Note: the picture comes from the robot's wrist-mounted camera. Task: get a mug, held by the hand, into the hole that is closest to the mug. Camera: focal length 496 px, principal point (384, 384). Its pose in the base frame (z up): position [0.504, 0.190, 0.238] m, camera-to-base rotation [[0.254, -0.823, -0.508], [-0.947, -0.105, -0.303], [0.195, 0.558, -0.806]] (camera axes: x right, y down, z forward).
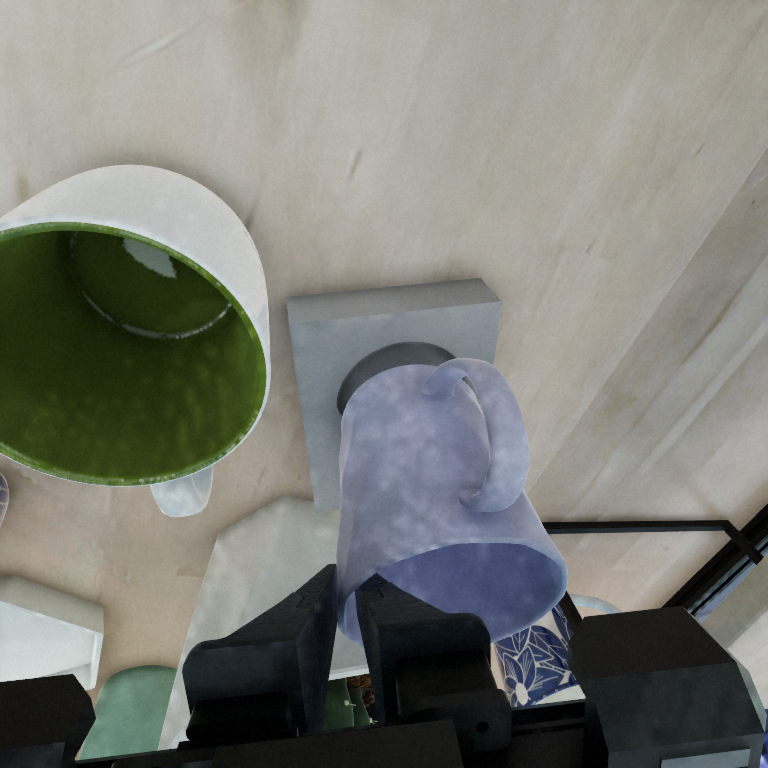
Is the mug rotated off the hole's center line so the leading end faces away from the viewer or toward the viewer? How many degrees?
toward, 4°
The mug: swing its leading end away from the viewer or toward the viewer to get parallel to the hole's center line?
away
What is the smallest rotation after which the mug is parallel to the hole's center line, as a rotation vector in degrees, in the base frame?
[3, 6, 0]
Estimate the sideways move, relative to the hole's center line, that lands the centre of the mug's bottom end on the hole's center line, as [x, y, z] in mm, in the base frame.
[0.9, 0.1, 0.0]
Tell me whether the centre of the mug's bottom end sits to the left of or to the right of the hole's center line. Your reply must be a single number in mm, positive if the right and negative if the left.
-0.4
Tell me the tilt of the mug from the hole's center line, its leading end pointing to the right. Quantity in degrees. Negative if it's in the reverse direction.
6
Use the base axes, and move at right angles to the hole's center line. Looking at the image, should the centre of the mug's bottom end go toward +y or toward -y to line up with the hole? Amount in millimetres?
+y, 0.1 mm
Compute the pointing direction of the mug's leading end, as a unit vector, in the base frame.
[0.11, -0.05, -0.99]
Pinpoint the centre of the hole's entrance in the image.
(403, 400)
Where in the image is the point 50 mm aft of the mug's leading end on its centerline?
(427, 494)
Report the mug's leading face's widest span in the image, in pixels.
132 px
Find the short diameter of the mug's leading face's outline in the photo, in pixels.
94 px
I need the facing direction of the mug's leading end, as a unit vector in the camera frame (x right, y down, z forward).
[-0.12, -0.64, 0.76]
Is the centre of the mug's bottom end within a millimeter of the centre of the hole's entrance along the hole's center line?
no
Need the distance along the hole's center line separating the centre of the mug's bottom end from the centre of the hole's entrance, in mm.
12.8 mm
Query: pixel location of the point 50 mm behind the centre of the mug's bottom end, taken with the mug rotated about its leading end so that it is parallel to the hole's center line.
(436, 486)
